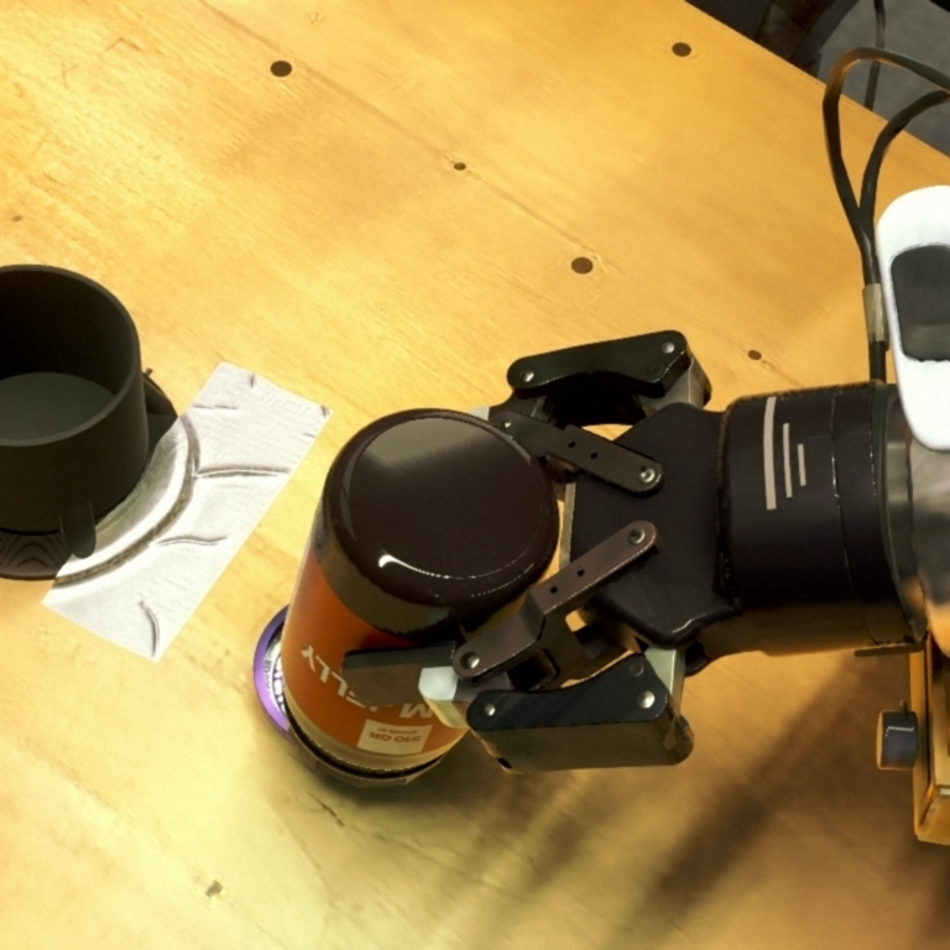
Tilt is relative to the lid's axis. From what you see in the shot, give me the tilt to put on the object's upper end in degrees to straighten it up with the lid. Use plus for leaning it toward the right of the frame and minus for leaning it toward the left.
-8°
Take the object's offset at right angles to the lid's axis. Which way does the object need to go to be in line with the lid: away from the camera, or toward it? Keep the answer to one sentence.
It needs to go away from the camera.
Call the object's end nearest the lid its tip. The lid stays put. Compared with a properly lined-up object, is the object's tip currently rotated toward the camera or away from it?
The tip is rotated 2° toward the camera.
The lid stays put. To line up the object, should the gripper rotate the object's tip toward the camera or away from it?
Rotate the tip 2° away from the camera.
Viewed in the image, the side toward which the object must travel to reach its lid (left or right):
Left
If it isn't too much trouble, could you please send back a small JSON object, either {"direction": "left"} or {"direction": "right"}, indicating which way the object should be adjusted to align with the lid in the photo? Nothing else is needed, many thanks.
{"direction": "left"}
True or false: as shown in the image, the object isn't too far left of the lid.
True
